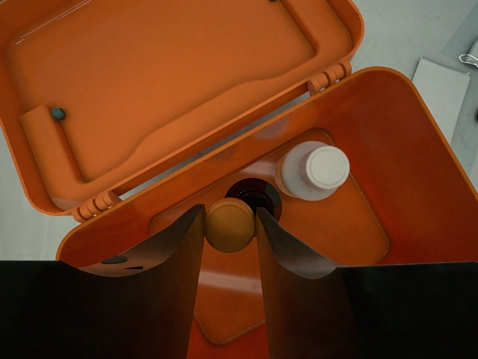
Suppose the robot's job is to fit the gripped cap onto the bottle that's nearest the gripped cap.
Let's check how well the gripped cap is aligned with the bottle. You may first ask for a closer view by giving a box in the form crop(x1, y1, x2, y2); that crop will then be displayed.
crop(160, 160, 290, 290)
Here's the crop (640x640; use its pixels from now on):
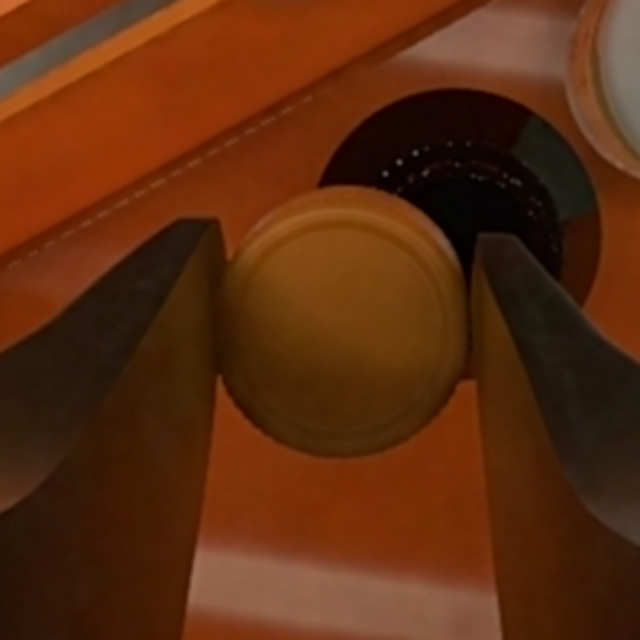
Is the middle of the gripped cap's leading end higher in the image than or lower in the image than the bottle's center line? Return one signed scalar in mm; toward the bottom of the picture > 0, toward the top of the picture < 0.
5.1
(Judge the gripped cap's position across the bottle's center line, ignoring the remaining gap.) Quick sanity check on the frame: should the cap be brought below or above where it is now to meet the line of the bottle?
Above
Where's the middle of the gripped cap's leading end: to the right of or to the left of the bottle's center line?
Left
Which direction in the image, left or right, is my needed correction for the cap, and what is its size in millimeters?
Right, 14.2 mm
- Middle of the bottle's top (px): (462, 256)
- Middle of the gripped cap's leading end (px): (345, 308)
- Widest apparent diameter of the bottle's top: 189 px
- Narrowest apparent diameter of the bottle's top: 184 px
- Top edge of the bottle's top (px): (461, 161)
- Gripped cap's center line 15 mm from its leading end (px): (340, 328)
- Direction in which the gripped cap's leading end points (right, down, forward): [0.01, 0.01, 1.00]
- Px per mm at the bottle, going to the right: 7.8
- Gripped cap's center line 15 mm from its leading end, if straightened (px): (337, 326)
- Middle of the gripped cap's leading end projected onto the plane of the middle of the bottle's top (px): (351, 295)
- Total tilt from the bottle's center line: 1°
